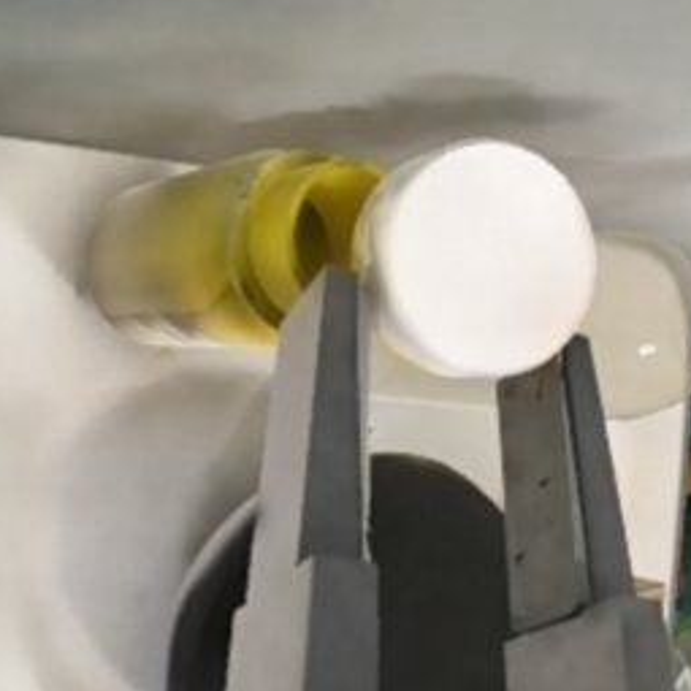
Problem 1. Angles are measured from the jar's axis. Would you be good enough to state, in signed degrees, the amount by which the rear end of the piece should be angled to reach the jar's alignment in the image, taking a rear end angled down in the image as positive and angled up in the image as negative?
+3°
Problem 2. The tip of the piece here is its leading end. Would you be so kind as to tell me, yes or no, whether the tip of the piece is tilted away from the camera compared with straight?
Yes
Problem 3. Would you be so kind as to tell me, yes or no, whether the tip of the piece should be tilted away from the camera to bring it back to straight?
No
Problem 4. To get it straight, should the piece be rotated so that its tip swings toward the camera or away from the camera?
Toward the camera
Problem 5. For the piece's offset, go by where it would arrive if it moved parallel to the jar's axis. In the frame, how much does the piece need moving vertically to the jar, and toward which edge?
4.9 mm, toward the top edge
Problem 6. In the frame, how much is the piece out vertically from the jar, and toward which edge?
4.9 mm, toward the bottom edge
